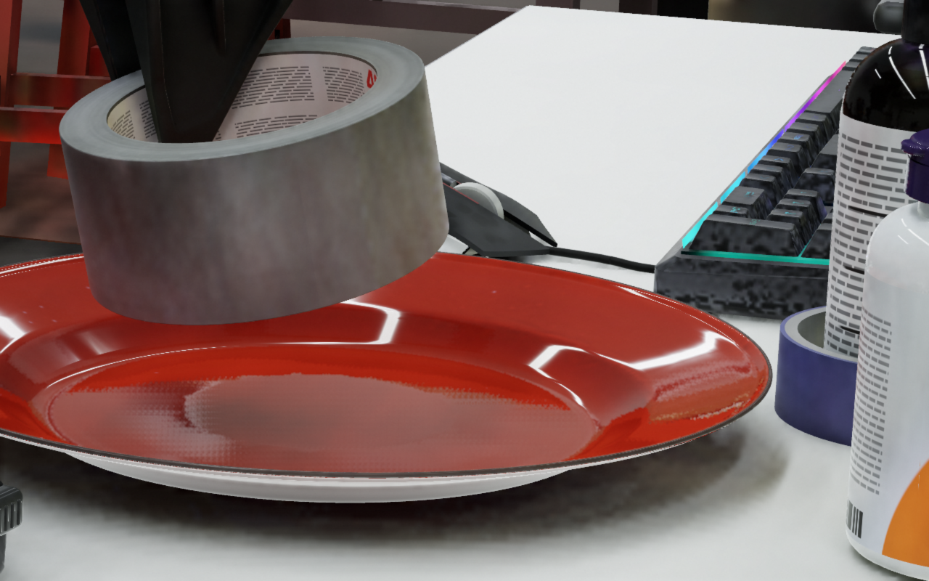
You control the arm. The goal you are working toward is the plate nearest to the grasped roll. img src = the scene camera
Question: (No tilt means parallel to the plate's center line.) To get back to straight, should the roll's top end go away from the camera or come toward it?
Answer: Away
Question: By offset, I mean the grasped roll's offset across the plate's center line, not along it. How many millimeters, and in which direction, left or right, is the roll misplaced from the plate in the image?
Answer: 15.9 mm, left
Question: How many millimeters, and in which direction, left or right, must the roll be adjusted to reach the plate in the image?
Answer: 15.9 mm, right
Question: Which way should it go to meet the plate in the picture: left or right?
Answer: Right
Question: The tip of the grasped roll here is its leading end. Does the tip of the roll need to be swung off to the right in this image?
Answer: No.
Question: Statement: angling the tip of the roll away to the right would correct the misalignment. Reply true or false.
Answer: false
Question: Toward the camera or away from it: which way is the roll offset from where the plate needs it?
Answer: Toward
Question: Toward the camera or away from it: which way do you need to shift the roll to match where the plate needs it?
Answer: Away
